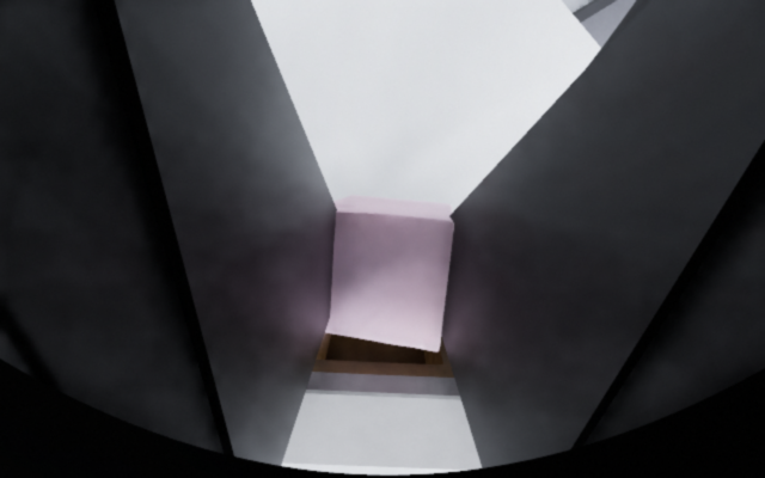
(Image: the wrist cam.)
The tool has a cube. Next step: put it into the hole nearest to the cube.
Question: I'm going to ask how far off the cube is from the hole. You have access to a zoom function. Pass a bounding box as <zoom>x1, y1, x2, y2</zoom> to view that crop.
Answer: <zoom>210, 150, 490, 430</zoom>
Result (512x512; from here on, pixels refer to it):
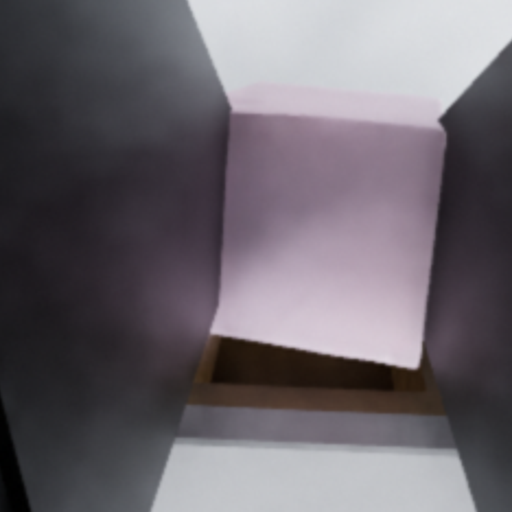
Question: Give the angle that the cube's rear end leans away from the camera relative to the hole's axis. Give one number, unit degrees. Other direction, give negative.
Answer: 9
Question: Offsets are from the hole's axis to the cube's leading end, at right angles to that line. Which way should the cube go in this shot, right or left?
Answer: It should go left.
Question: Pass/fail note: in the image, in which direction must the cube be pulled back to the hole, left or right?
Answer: Left
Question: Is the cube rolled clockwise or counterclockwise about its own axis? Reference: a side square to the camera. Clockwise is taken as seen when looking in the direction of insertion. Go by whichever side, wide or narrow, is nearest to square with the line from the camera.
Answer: clockwise
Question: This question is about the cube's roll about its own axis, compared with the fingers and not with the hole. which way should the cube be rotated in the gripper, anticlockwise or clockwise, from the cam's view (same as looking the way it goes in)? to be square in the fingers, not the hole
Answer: anticlockwise
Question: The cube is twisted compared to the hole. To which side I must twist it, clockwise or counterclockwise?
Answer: Counterclockwise
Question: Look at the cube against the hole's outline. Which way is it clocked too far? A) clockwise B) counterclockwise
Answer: A
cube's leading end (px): [318, 296]
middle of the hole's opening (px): [308, 310]
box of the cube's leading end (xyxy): [182, 245, 420, 373]
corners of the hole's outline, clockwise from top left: [221, 251], [397, 260], [428, 393], [183, 382]
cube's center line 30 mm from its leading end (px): [331, 126]
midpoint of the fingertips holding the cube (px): [315, 184]
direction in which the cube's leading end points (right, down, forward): [-0.07, 0.96, 0.25]
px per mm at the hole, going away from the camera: 3.7
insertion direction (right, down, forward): [-0.06, 0.92, 0.39]
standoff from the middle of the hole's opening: 3.5 mm
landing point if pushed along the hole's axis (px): [316, 313]
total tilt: 9°
